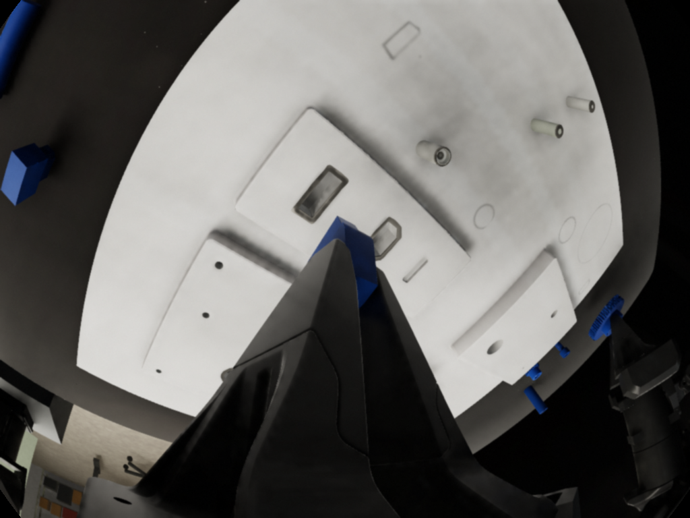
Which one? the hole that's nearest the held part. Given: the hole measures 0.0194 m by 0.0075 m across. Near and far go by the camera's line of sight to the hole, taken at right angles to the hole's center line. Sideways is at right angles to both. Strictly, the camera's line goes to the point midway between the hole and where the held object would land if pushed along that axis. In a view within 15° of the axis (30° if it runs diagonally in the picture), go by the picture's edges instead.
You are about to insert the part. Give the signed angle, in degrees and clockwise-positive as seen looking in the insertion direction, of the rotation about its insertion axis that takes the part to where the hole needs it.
+8°

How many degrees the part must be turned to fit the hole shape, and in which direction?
8° clockwise

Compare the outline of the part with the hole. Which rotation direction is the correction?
Clockwise

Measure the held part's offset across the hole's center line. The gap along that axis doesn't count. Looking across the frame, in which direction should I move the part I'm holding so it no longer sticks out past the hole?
To the right.

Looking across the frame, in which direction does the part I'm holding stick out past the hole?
To the left.

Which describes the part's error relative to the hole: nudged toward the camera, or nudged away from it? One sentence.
It's nudged away from the camera.

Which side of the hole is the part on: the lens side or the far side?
the far side

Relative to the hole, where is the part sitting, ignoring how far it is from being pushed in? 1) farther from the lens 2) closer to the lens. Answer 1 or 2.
1
